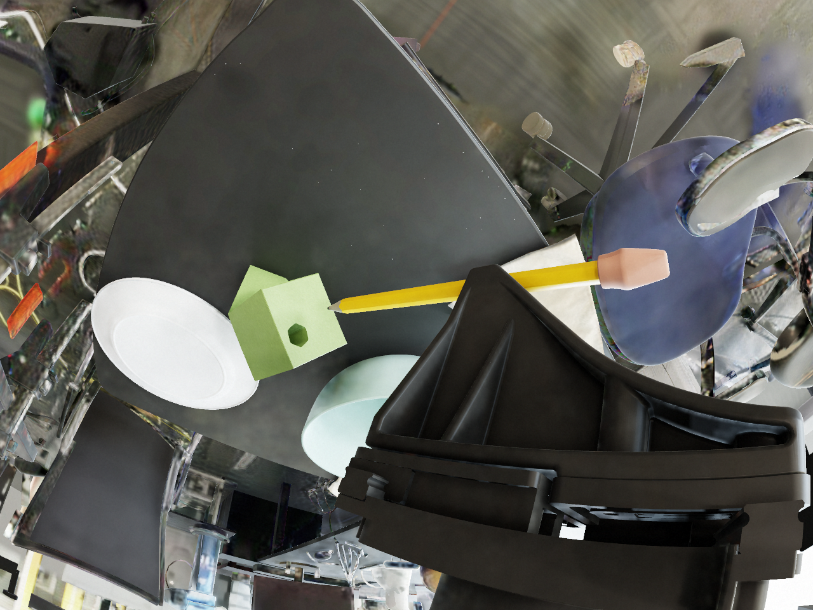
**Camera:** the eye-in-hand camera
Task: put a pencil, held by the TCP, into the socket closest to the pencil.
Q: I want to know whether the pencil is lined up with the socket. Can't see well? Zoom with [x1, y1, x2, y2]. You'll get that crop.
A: [260, 250, 380, 370]
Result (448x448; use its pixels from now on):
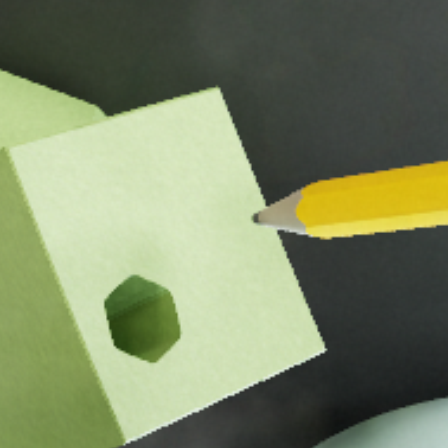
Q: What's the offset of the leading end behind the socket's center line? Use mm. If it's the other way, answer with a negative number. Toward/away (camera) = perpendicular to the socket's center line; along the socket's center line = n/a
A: +13
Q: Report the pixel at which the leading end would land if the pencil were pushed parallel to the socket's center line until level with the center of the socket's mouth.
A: (187, 252)
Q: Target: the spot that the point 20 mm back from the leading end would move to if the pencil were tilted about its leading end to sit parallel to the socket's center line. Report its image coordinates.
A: (338, 177)
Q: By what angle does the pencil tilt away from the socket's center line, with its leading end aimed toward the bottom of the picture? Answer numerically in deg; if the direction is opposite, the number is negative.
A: -11
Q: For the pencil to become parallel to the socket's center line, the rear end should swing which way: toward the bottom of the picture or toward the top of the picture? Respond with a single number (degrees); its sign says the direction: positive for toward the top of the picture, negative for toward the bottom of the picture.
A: +11
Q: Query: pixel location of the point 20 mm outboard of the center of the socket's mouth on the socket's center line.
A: (214, 286)
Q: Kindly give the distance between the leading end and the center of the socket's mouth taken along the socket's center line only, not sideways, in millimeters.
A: 19
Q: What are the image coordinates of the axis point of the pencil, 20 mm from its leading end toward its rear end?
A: (344, 206)
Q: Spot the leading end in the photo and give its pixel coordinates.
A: (254, 219)
